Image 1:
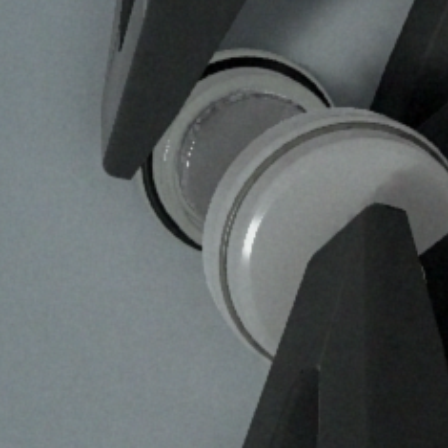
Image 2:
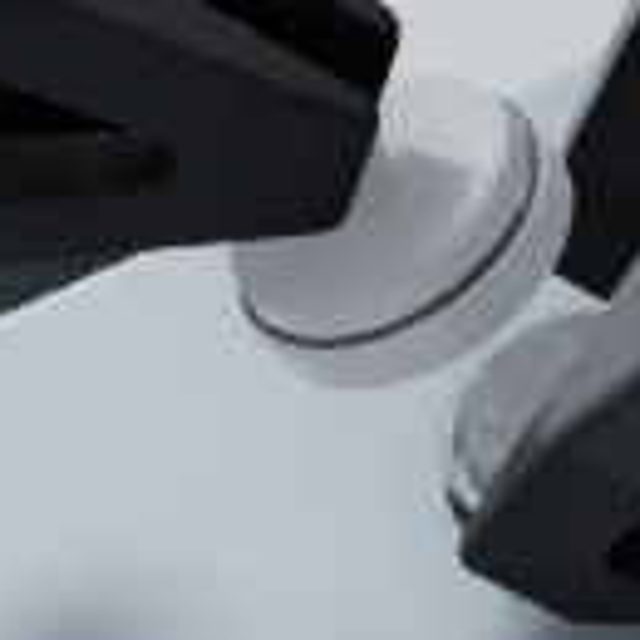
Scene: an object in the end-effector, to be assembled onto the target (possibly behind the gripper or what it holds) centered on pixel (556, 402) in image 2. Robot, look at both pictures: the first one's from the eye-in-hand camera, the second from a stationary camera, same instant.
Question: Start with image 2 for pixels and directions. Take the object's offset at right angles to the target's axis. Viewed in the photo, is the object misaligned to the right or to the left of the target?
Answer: Left
